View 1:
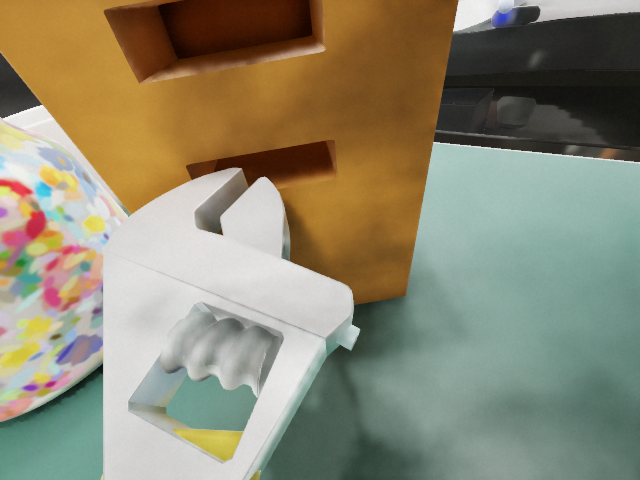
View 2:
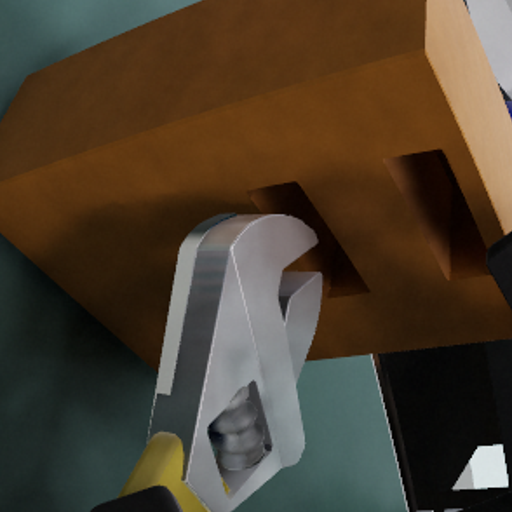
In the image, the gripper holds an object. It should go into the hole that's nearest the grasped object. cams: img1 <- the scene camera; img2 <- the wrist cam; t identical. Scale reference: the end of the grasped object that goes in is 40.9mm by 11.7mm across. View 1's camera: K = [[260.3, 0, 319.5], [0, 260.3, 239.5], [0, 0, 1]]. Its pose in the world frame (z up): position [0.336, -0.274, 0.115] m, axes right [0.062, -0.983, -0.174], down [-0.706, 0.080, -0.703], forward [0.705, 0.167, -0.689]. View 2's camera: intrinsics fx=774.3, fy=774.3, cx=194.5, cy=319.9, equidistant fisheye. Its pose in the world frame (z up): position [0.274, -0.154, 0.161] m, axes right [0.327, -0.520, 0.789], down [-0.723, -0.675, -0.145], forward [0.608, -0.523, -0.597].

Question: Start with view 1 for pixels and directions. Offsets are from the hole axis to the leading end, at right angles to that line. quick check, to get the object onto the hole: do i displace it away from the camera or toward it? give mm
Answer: toward the camera, 3.2 mm

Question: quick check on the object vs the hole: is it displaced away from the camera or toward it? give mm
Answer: away from the camera, 3.2 mm

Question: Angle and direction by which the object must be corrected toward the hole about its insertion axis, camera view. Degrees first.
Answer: 4° counterclockwise

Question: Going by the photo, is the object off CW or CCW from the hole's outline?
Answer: It's off 4° CW.

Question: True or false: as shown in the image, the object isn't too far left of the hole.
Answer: False

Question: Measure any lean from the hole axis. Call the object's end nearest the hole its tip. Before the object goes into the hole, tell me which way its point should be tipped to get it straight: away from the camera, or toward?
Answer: Away

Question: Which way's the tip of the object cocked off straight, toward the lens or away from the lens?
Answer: Toward

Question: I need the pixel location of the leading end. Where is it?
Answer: (236, 181)

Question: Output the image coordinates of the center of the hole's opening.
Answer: (265, 172)

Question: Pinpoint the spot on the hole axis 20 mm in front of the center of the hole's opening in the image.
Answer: (262, 215)

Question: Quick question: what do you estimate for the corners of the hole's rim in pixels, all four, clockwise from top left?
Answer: (183, 165), (334, 138), (338, 178), (203, 202)

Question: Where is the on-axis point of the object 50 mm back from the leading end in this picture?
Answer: (169, 383)

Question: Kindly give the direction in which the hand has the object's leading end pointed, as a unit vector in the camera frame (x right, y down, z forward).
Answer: [0.03, -0.80, 0.60]

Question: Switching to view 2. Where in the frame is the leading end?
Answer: (296, 231)

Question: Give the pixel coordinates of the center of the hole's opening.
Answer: (312, 244)

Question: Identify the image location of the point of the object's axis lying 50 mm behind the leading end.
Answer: (196, 414)

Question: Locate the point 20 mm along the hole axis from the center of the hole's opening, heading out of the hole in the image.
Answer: (299, 317)

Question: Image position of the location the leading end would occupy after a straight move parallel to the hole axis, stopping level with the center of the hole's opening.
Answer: (297, 223)

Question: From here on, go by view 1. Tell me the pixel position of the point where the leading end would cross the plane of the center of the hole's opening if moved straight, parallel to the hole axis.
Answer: (237, 176)

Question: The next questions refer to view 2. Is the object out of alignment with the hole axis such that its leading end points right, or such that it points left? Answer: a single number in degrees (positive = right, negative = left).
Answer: +13
